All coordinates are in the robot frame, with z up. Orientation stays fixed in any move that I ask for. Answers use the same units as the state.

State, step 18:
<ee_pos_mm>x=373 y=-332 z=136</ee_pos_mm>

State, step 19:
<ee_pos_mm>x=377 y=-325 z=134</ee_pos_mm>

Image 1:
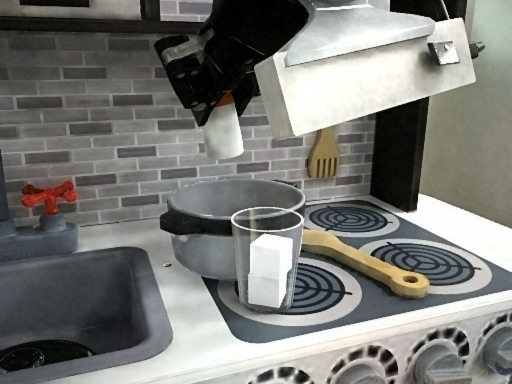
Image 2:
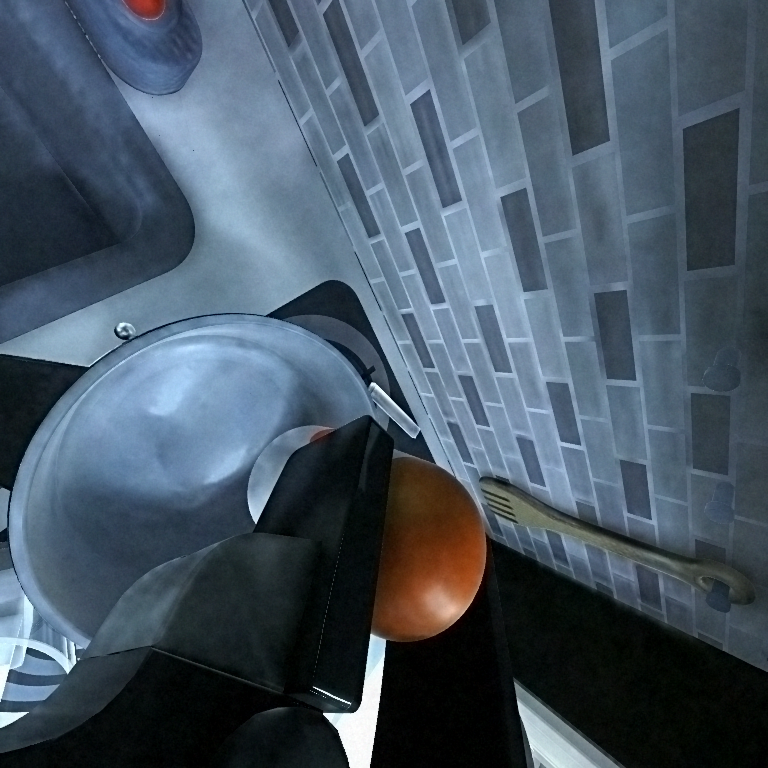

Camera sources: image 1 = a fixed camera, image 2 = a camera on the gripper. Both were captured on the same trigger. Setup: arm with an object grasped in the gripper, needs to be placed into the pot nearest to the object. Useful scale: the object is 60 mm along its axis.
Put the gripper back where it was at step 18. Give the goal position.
x=373 y=-332 z=136
